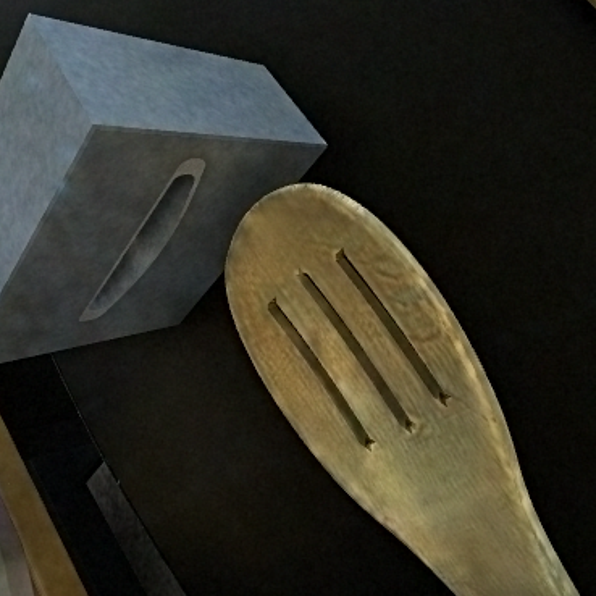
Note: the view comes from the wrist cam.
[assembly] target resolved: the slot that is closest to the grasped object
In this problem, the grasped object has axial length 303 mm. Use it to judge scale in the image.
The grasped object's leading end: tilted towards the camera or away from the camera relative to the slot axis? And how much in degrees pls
towards, 7 degrees

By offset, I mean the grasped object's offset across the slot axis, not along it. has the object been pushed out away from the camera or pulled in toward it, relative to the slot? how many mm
pulled in toward the camera, 2 mm

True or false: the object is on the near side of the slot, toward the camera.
True
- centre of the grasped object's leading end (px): (253, 206)
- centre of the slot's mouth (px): (145, 247)
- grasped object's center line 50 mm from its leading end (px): (359, 362)
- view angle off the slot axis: 62 degrees
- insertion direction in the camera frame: [-0.51, -0.75, 0.43]

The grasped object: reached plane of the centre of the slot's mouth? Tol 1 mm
no
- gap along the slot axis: 8 mm
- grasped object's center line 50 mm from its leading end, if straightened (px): (359, 360)
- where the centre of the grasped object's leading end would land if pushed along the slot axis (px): (239, 185)
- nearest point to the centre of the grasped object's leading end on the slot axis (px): (158, 269)
